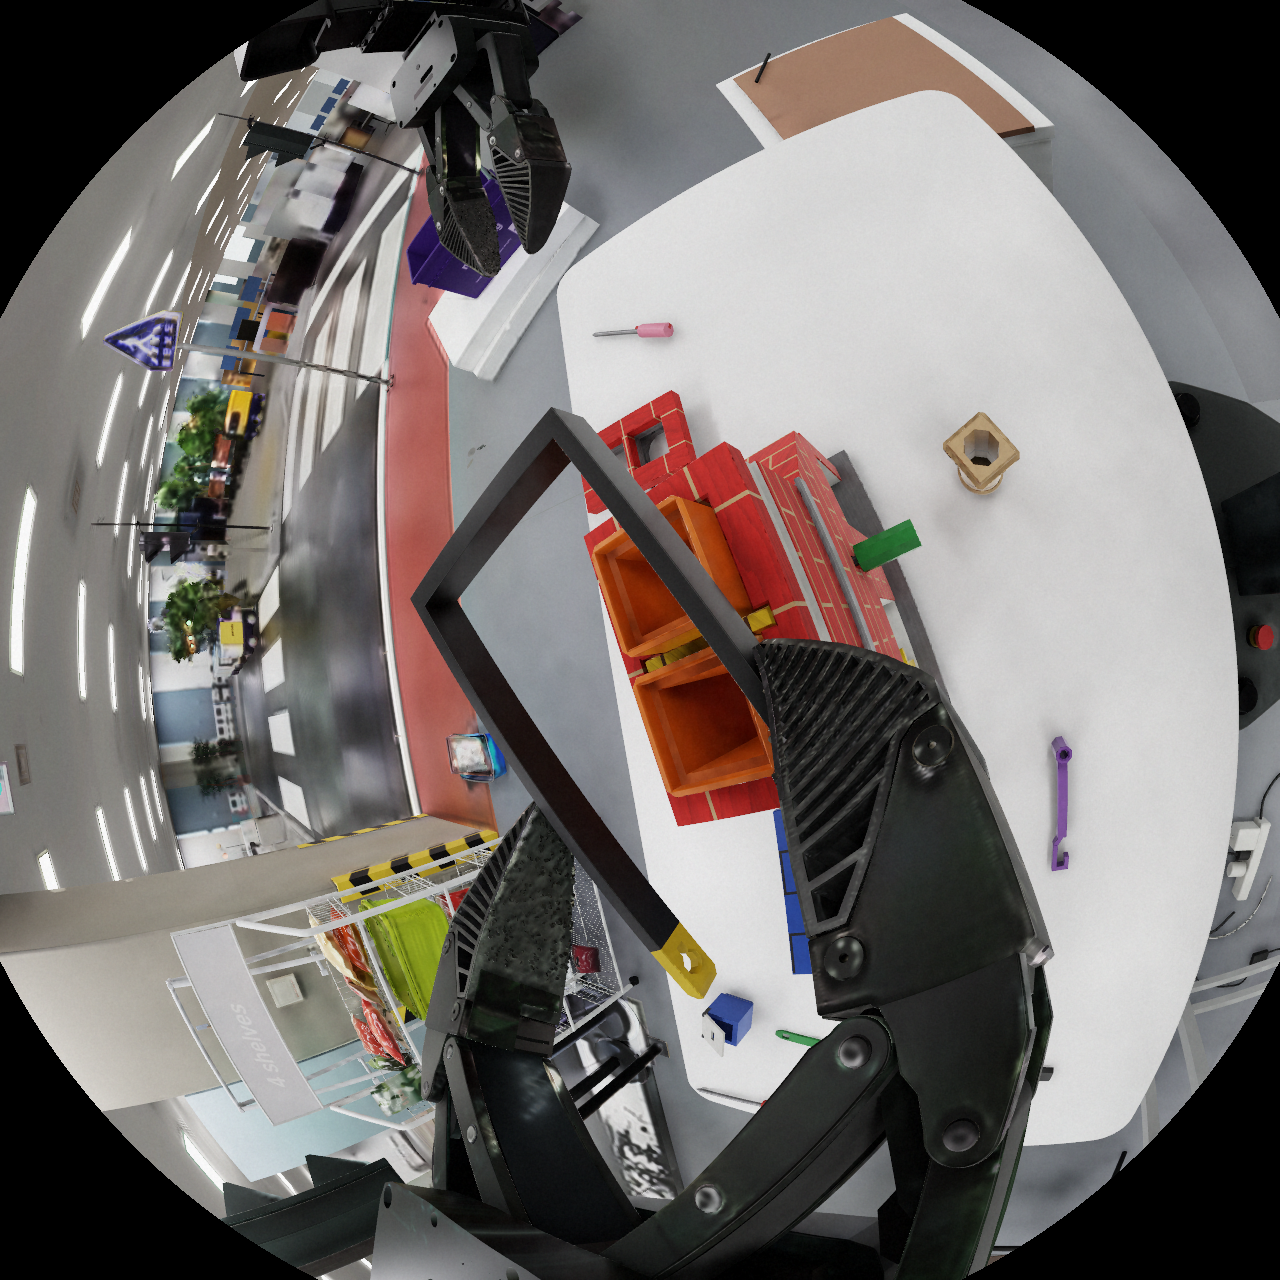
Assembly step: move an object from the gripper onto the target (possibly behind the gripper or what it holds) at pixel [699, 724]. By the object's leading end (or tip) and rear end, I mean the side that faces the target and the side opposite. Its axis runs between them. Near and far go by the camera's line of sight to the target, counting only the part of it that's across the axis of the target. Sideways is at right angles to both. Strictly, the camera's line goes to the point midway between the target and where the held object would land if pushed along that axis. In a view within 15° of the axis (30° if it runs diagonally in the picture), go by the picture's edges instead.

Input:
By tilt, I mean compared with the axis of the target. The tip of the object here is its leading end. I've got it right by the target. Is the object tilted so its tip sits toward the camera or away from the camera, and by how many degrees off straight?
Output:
Tip away from the camera, 6°
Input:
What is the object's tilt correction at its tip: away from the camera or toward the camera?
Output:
The tip needs 6° toward the camera.
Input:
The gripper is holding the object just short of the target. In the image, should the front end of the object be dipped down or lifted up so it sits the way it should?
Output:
down
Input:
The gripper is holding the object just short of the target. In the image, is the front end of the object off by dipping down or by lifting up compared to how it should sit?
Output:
up
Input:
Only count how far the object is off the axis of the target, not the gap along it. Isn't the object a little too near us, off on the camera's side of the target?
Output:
Yes
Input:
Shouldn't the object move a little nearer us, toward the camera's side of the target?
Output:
No
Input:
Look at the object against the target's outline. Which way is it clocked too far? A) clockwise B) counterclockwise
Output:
B
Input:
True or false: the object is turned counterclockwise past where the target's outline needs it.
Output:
True
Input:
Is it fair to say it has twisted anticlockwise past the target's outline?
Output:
Yes
